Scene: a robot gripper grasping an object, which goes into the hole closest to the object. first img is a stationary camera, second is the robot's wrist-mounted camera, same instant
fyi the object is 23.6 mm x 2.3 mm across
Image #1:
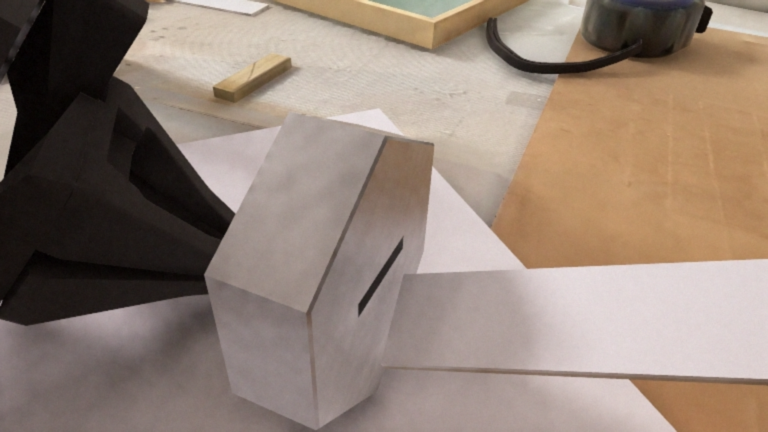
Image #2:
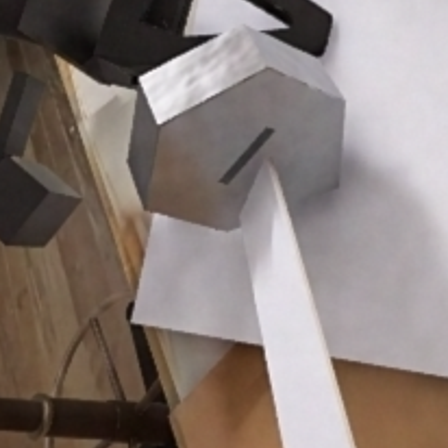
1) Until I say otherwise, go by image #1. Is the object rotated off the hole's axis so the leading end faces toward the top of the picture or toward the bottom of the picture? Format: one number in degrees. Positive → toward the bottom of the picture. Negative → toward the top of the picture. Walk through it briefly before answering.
Leading end at (394, 319)
50 mm back along its center line: (631, 318)
If it were straight, that would be at (620, 400)
The difference has a component of 79.1 px toward the top of the picture
At about 5.12 px/mm, that's 79.1 / 5.12 = 15.4 mm
Its tail end leans asin(15.4 / 50) = 18° that way, so its leading end points toward the bottom of the picture
Final answer: 18
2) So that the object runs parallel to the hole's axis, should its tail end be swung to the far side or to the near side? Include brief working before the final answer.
If it were straight, the object would be seen about 77° from end-on
It's seen about 64° from end-on
Its tail end leans 77 - 64 = 13° to the near side, so its leading end points to the far side
Final answer: far side
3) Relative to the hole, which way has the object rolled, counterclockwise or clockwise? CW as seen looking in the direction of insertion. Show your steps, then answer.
Across its leading end, its midline runs from (382, 366) to (405, 276)
Matched to the hole, that would run from (377, 357) to (409, 285)
So it's rolled about 15° counterclockwise
Final answer: counterclockwise
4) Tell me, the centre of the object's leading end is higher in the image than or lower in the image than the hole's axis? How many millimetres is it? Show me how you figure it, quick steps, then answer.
Leading end at (394, 319), hole at (382, 274)
Gap along the axis ≈ 6.1 mm
Pushed straight in, it lands at (370, 310)
Its miss has a component of 38.1 px toward the bottom of the picture
Scale that way ≈ 4.3 px/mm
Offset = 38.1 / 4.3 = 8.9 mm
Final answer: lower, 8.9 mm
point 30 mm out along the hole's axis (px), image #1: (507, 316)
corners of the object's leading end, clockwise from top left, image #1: (403, 274), (407, 279), (384, 368), (380, 363)
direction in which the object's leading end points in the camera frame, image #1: [-0.89, 0.09, 0.45]
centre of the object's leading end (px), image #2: (255, 187)
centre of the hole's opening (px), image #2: (246, 156)
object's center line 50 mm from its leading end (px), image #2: (279, 286)
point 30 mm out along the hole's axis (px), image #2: (282, 227)
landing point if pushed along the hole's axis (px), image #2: (249, 173)
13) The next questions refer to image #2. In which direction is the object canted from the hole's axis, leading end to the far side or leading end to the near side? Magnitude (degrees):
far side, 21°
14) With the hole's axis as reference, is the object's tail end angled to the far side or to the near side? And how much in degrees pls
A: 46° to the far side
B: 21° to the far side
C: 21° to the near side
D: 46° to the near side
C
